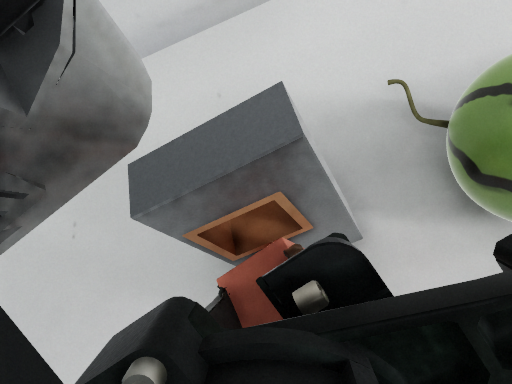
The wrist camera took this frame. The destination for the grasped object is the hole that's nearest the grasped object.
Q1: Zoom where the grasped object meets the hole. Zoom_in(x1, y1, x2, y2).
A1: zoom_in(130, 120, 310, 300)
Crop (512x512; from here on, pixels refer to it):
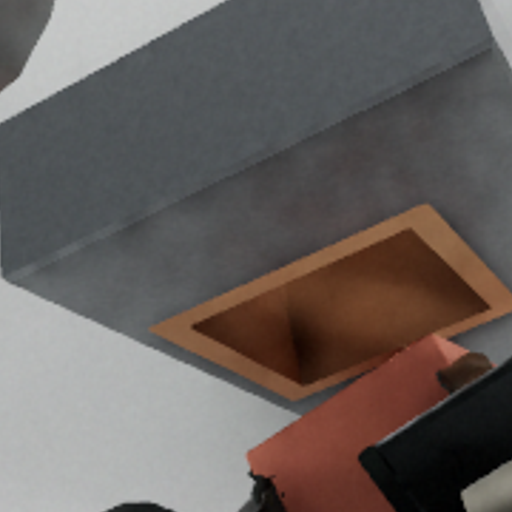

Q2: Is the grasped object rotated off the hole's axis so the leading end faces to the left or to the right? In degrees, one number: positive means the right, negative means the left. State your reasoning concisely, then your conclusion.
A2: Leading end at (379, 404)
10 mm back along its center line: (407, 459)
If it were straight, that would be at (394, 463)
The difference has a component of 13.1 px to the right
At about 6.32 px/mm, that's 13.1 / 6.32 = 2.1 mm
Its tail end leans asin(2.1 / 10) = 12° that way, so its leading end points to the left
Answer: -12

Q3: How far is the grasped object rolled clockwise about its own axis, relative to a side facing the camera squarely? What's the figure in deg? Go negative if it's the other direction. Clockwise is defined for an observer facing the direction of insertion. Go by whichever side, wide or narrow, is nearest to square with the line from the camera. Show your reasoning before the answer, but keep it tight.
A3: Across its leading end, its midline runs from (294, 459) to (467, 348)
Square to the camera, that would run from (284, 455) to (472, 355)
So it's rolled about 17° anticlockwise
Answer: -17

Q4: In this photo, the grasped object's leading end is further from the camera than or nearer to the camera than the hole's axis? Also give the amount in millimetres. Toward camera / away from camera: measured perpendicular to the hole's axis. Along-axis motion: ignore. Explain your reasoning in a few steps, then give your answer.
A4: Leading end at (379, 404), hole at (350, 317)
Gap along the axis ≈ 9.9 mm
Pushed straight in, it lands at (364, 350)
Its miss has a component of 35.5 px further from the camera
Scale that way ≈ 2.48 px/mm
Offset = 35.5 / 2.48 = 14.3 mm
Answer: 14.3 mm further

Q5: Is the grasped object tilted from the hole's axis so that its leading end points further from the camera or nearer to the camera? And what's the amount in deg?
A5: 3 degrees nearer

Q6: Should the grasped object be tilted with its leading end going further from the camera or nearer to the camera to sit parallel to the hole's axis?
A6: Further

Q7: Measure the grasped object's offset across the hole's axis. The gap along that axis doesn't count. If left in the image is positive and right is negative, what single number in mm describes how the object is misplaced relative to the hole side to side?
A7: -0.9 mm

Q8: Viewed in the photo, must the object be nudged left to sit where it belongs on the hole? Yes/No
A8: Yes
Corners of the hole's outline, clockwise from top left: (187, 327), (410, 226), (492, 308), (303, 387)
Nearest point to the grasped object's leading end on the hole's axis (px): (365, 375)
